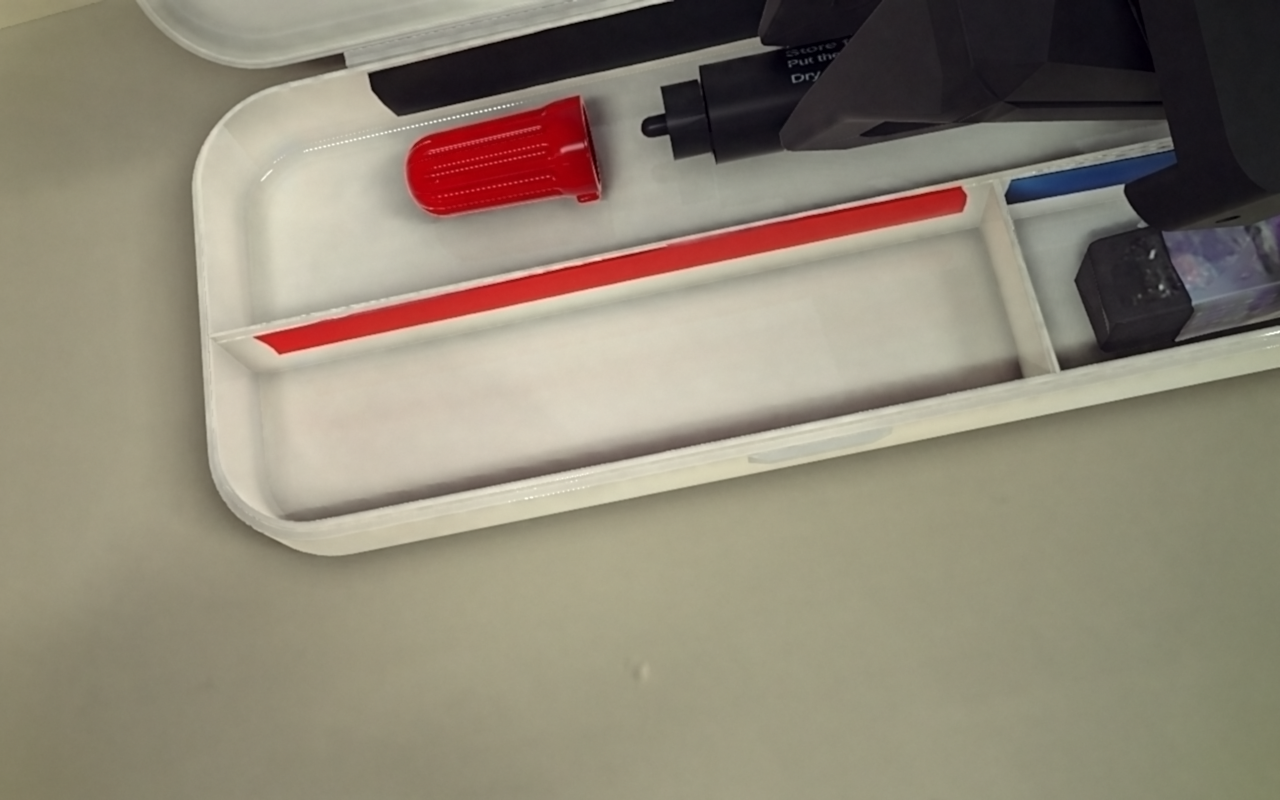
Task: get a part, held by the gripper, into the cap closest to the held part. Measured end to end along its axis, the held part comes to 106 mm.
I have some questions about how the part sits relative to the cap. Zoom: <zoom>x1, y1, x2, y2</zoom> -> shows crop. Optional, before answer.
<zoom>510, 20, 850, 360</zoom>
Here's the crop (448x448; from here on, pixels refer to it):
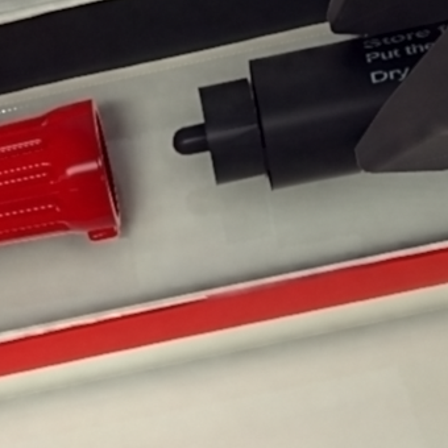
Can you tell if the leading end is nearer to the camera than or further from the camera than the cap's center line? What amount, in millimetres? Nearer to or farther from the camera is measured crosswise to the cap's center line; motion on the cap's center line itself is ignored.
Hard to tell from this view: probably between 7 mm nearer and 7 mm further. A closer look or another angle would help.
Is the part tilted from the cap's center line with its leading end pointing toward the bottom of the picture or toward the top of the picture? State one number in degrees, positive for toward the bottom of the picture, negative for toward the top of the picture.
-0.5
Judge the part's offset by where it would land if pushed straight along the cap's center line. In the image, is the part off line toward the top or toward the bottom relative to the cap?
Toward the top
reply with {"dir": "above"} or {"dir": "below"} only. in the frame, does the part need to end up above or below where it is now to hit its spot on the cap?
{"dir": "below"}
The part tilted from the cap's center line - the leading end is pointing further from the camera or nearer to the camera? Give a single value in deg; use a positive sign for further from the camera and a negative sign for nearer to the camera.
-0.1
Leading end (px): [171, 144]
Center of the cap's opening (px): [107, 164]
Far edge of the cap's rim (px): [110, 163]
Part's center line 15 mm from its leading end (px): [278, 122]
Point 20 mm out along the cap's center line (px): [249, 134]
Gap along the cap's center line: 9 mm
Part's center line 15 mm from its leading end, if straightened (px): [277, 122]
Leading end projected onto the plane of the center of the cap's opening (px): [106, 157]
